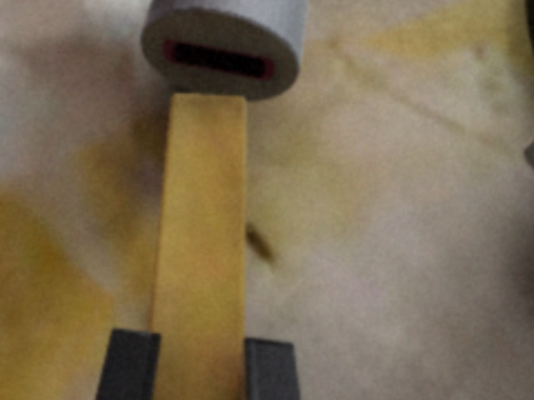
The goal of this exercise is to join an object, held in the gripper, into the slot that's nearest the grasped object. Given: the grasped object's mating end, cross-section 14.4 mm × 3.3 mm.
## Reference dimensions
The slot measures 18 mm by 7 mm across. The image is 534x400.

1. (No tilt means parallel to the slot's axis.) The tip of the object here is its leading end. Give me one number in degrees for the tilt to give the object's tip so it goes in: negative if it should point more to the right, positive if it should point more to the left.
-9°
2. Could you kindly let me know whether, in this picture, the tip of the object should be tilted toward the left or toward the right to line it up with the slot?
The tip should be tilted toward the right.
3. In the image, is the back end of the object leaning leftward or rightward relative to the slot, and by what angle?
Rightward, 9°
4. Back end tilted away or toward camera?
away
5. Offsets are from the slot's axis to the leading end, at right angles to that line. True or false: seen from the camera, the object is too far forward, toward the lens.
True
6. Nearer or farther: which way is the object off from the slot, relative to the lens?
Nearer
